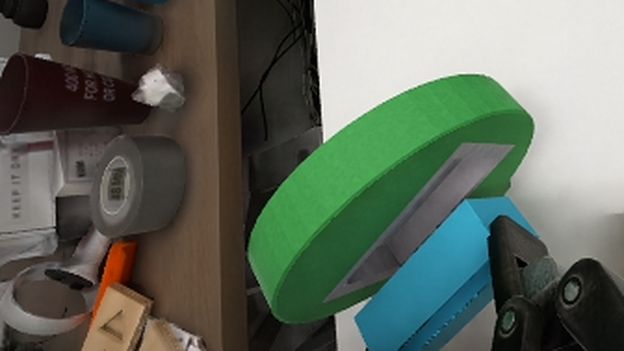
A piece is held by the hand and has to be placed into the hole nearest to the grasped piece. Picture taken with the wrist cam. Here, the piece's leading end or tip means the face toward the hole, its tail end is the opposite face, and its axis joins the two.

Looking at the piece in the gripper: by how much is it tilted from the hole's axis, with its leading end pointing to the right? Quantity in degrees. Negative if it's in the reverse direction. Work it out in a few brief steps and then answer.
Leading end at [433, 254]
20 mm back along its center line: [463, 303]
If it were straight, that would be at [465, 301]
The difference has a component of 3.2 px to the left
At about 2.98 px/mm, that's 3.2 / 2.98 = 1.1 mm
Its tail end leans asin(1.1 / 20) = 3° that way, so its leading end points to the right
So: 3
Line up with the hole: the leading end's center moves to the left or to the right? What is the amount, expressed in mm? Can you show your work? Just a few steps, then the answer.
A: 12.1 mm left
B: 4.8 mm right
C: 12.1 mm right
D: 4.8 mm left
Leading end at [433, 254], hole at [424, 219]
Gap along the axis ≈ 14.3 mm
Pushed straight in, it lands at [412, 224]
Its miss has a component of 12.6 px to the left
Scale that way ≈ 2.63 px/mm
Offset = 12.6 / 2.63 = 4.8 mm
So: B
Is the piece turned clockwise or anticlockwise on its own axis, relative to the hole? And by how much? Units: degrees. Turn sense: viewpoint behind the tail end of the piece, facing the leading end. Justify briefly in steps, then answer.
Across its leading end, its midline runs from [383, 307] to [488, 197]
Matched to the hole, that would run from [382, 307] to [488, 197]
So it's rolled about 0°
So: 0 deg
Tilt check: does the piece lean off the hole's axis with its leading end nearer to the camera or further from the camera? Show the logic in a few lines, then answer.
If it were straight, the piece would be seen about 77° from end-on
It's seen about 74° from end-on
Its tail end leans 77 - 74 = 3° nearer to the camera, so its leading end points further from the camera
So: further
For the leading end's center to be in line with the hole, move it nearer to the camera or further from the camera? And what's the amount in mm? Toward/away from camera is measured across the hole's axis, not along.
Can't tell exactly from this view: probably between 3.0 mm nearer and 8.0 mm further. I'd look again from closer, or from another side.
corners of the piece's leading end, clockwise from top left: [464, 199], [508, 196], [409, 298], [352, 317]
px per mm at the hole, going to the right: 2.6
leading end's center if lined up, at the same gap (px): [445, 248]
